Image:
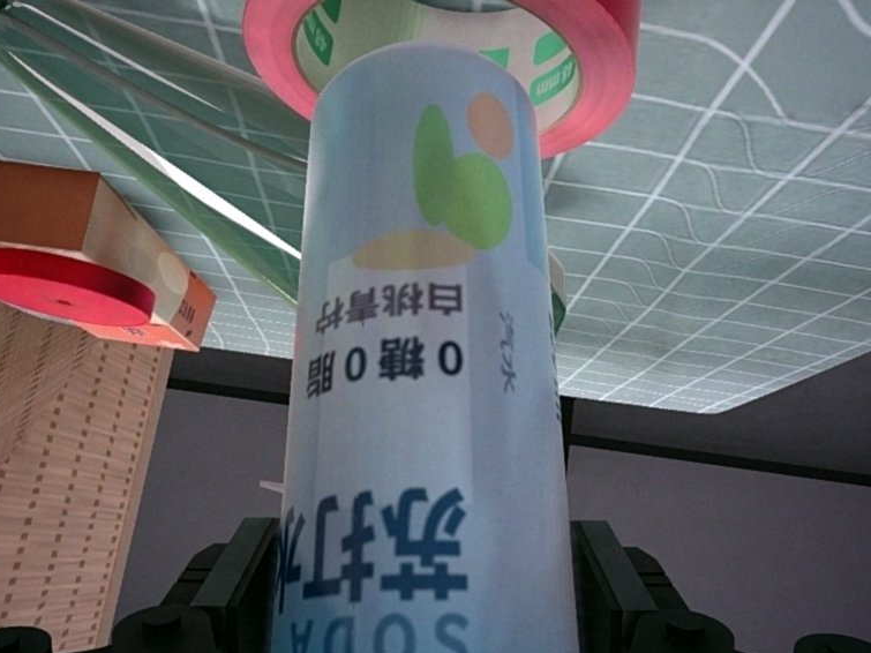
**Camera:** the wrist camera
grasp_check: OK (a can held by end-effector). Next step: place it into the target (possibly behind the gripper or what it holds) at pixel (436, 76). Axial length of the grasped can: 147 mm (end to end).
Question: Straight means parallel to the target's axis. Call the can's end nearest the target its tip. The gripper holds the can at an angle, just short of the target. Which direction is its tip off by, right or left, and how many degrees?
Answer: Left, 7 degrees
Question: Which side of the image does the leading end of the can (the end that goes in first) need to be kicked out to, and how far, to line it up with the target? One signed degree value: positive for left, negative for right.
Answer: -7°
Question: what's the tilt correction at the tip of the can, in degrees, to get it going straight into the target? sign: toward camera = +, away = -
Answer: +12°
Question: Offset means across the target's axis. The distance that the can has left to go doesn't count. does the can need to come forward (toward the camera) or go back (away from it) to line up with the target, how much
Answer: back, 18.6 mm
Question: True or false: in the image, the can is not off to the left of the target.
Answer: False
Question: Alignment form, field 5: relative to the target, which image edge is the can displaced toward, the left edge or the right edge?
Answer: Left edge
